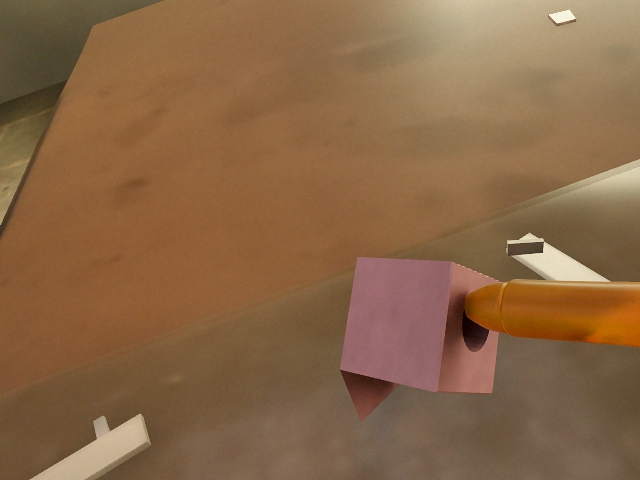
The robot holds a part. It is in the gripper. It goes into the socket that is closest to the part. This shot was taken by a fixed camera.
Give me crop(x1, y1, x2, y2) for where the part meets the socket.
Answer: crop(320, 160, 640, 480)
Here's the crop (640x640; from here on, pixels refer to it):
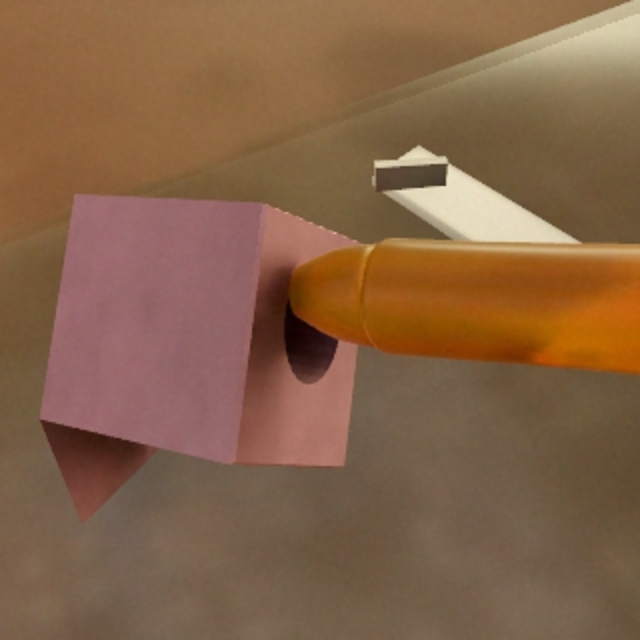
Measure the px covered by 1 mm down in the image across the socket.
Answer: 7.6
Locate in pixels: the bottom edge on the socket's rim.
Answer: (308, 384)
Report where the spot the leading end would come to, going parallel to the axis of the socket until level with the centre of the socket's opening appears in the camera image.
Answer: (290, 290)
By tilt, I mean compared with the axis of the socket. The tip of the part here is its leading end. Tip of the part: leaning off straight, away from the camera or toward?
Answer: Away
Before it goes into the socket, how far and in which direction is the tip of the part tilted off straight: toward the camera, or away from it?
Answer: 1.7° away from the camera
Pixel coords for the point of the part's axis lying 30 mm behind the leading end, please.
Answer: (555, 304)
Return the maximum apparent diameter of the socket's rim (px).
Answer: 125 px
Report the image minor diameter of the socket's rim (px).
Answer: 56 px
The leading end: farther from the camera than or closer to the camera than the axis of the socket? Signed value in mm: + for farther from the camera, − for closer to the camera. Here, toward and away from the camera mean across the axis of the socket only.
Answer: -7.4
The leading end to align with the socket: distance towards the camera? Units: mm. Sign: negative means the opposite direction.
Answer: -7.4
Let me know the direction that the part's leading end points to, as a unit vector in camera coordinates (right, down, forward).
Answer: [-0.72, 0.04, 0.69]
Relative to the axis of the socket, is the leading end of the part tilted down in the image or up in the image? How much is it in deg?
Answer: Down, 2.8°
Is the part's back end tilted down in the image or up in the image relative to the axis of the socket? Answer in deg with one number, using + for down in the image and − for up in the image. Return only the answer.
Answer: -2.8
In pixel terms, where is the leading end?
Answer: (300, 291)
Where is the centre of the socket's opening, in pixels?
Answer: (314, 321)
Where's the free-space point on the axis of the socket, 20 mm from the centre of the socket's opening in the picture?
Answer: (469, 341)
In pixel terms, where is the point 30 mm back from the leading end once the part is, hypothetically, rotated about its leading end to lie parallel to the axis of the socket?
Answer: (557, 319)
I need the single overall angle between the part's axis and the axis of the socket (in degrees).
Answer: 3.3°
